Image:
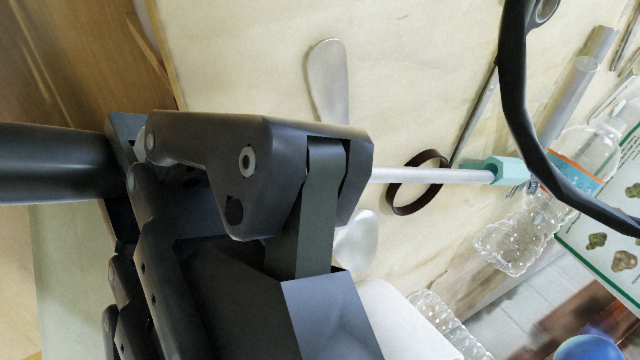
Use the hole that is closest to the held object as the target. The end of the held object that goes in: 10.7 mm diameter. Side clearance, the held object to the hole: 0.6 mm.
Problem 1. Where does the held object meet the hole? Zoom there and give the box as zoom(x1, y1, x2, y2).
zoom(450, 120, 550, 220)
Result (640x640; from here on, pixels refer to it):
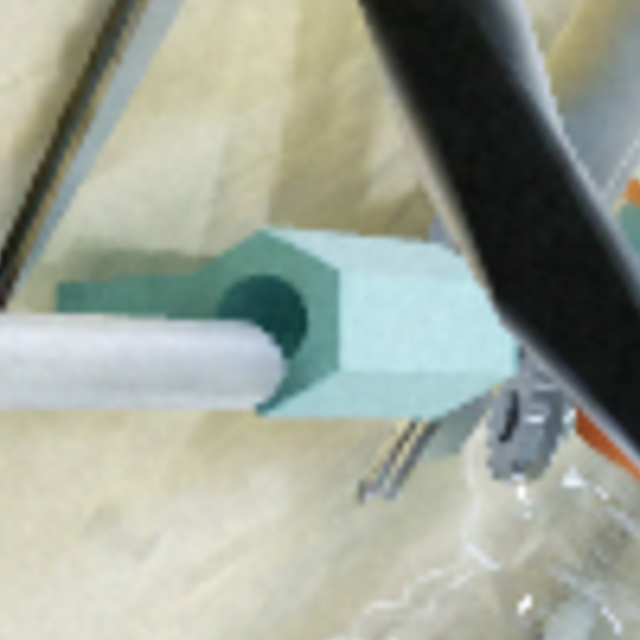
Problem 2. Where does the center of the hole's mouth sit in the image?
(260, 322)
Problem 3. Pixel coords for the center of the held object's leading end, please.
(250, 366)
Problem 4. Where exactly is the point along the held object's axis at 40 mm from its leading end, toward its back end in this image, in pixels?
(70, 361)
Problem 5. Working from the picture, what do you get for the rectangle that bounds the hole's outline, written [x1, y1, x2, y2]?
[214, 273, 308, 370]
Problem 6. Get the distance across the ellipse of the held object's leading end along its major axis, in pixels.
79 px
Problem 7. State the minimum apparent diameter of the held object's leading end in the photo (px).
75 px
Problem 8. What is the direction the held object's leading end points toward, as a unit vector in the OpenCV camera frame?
[0.78, 0.01, 0.63]
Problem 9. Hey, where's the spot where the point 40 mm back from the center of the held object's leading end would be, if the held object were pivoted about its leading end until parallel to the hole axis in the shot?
(75, 361)
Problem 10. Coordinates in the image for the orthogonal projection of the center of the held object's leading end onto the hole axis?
(252, 321)
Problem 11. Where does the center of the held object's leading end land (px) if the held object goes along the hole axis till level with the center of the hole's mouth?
(259, 366)
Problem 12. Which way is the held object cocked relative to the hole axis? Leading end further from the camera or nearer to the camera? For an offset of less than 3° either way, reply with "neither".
neither
